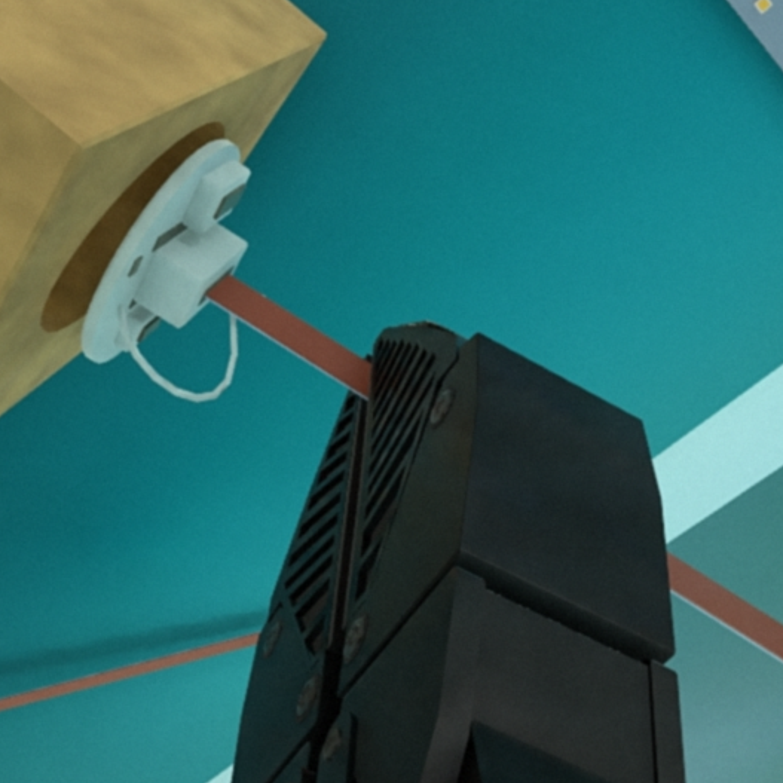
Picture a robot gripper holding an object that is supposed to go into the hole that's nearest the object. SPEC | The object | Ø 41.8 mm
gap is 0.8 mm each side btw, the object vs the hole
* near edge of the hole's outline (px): (110, 206)
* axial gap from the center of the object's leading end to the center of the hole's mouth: 4.1 mm
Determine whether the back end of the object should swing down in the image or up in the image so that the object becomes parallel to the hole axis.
down
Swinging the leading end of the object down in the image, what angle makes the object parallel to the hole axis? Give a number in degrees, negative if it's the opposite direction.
-7
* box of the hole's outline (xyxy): [40, 121, 224, 332]
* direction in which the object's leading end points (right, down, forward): [-0.84, -0.54, -0.03]
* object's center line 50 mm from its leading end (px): (414, 410)
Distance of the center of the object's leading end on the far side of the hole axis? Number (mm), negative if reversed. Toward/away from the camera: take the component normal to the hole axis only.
2.3
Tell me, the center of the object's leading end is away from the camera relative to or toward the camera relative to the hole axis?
away
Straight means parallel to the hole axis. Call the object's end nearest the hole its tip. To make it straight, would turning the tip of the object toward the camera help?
Yes
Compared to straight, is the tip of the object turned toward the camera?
No
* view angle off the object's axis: 77 deg
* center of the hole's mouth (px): (137, 228)
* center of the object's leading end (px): (158, 248)
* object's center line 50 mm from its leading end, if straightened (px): (392, 439)
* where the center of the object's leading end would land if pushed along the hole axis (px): (138, 231)
